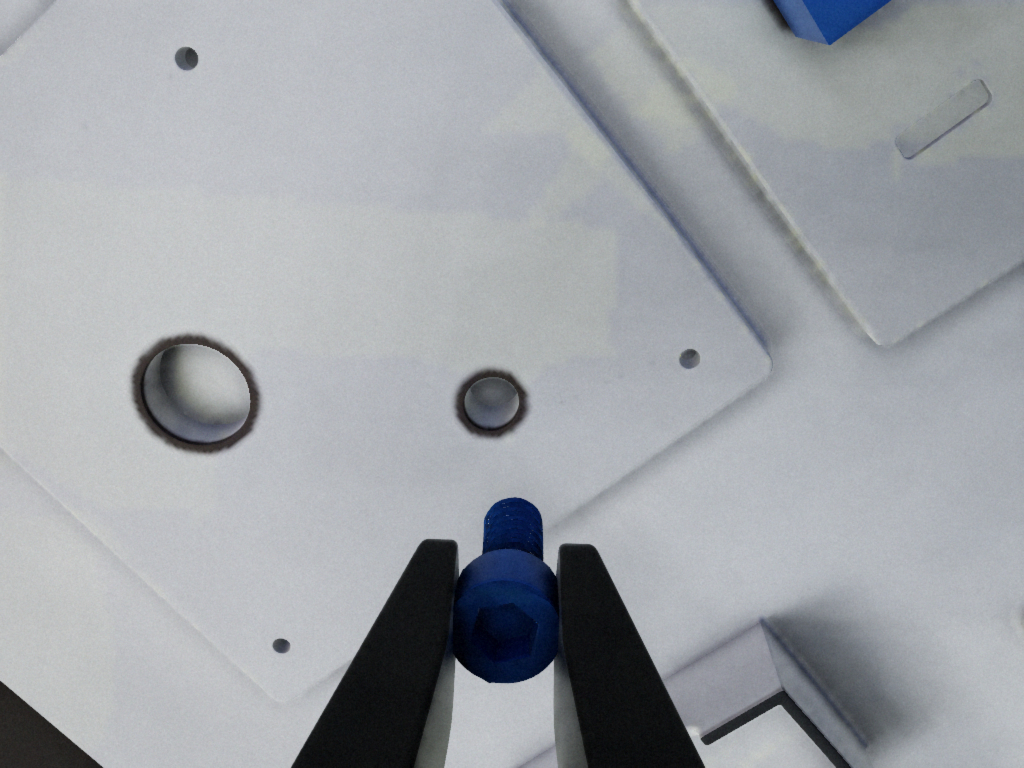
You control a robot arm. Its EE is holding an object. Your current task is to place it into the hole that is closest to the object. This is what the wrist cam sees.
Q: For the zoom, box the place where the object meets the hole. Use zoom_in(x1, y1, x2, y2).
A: zoom_in(320, 300, 770, 750)
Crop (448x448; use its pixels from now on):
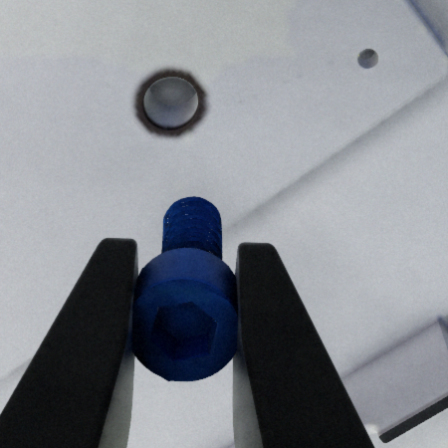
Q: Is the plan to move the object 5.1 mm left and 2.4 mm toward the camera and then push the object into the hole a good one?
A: No. Swing the object's back end 5° away from the camera, pivoting on its leading end. Then make that move, and slide it straight in.
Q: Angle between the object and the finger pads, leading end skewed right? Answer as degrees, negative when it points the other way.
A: +1
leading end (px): (192,221)
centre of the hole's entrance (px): (170,103)
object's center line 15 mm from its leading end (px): (189,274)
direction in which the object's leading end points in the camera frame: [0.03, -0.29, 0.96]
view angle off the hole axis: 23°
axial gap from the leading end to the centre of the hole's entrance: 33.4 mm
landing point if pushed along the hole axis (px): (200,120)
